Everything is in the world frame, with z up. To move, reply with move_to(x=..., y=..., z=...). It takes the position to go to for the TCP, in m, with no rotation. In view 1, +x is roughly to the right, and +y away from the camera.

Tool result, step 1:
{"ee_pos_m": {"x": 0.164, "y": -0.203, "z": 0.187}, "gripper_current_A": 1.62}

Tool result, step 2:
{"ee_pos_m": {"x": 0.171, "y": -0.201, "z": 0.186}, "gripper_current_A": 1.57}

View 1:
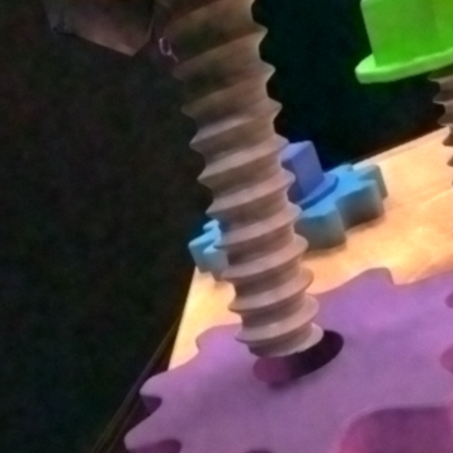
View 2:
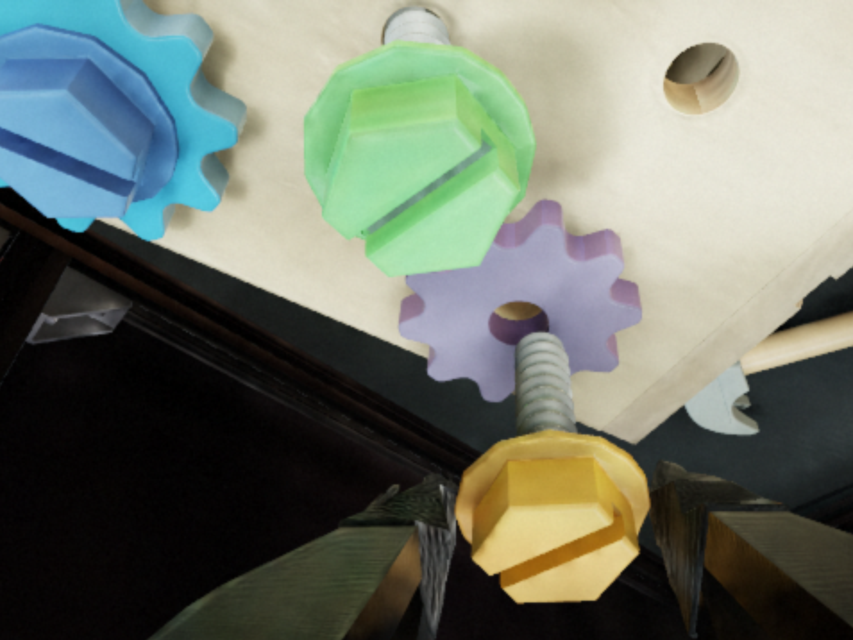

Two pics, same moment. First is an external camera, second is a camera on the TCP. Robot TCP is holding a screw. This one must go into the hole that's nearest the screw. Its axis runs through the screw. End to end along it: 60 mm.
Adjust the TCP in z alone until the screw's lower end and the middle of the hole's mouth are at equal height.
move_to(x=0.171, y=-0.201, z=0.181)
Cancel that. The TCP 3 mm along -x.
move_to(x=0.168, y=-0.201, z=0.186)
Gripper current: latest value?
1.57 A
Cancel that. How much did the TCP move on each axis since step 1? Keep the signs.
{"x": 0.007, "y": 0.002, "z": -0.001}
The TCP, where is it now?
{"x": 0.171, "y": -0.201, "z": 0.186}
